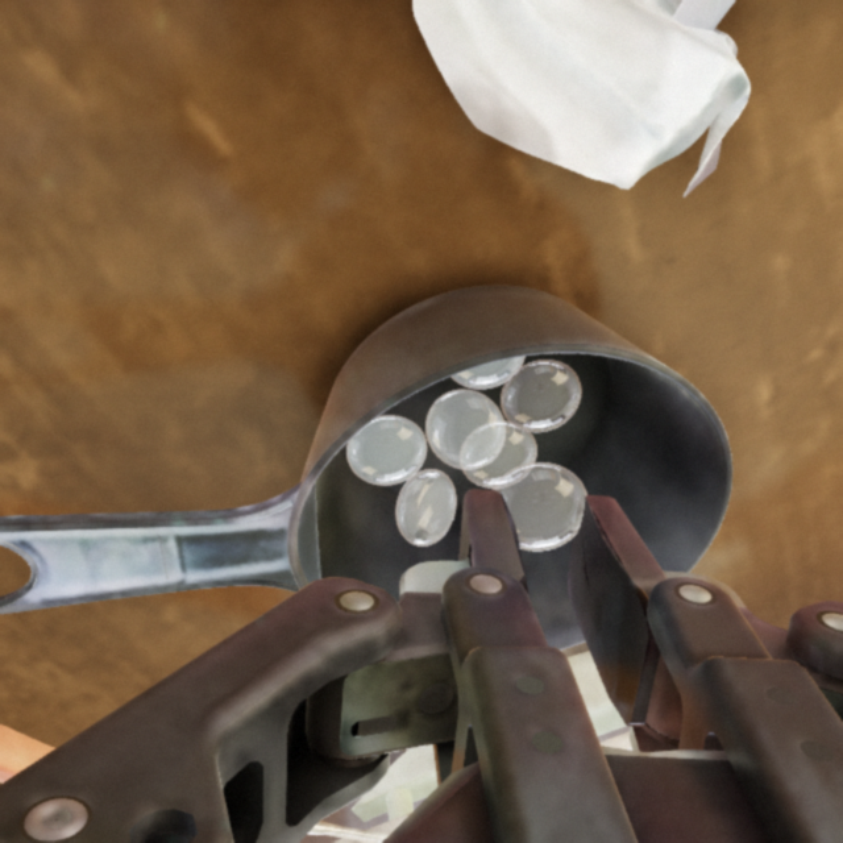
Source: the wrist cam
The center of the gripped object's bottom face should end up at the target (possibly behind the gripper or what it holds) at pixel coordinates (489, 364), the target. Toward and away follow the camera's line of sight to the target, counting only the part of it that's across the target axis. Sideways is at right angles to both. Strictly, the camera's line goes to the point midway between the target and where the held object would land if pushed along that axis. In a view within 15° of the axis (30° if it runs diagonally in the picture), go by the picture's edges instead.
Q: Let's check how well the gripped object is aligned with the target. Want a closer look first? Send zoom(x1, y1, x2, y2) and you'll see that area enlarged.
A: zoom(380, 270, 650, 540)
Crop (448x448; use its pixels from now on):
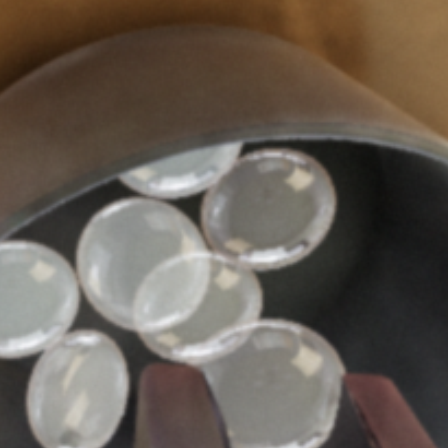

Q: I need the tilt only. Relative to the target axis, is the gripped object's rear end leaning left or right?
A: Left

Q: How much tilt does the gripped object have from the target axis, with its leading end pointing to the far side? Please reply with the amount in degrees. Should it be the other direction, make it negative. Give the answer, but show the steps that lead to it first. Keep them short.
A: If it were straight, the gripped object would be seen about 45° from end-on
It's seen about 36° from end-on
Its rear end leans 45 - 36 = 9° to the near side, so its leading end points to the far side
Answer: 9

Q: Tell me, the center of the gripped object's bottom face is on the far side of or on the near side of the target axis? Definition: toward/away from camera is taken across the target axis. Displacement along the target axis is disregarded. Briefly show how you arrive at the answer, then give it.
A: Leading end at (259, 376), target at (183, 156)
Gap along the axis ≈ 32.8 mm
Pushed straight on, it lands at (195, 214)
Its miss has a component of 58.1 px to the far side
Scale that way ≈ 6.0 px/mm
Offset = 58.1 / 6.0 = 9.7 mm
Answer: Far side
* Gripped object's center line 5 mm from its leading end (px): (265, 401)
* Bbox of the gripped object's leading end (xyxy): [183, 312, 336, 437]
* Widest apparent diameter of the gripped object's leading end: 155 px
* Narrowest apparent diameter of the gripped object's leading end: 124 px
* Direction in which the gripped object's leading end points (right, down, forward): [-0.01, -0.51, 0.86]
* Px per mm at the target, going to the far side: 6.2
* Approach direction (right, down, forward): [-0.16, -0.60, 0.79]
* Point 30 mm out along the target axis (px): (241, 300)
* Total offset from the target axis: 9.8 mm
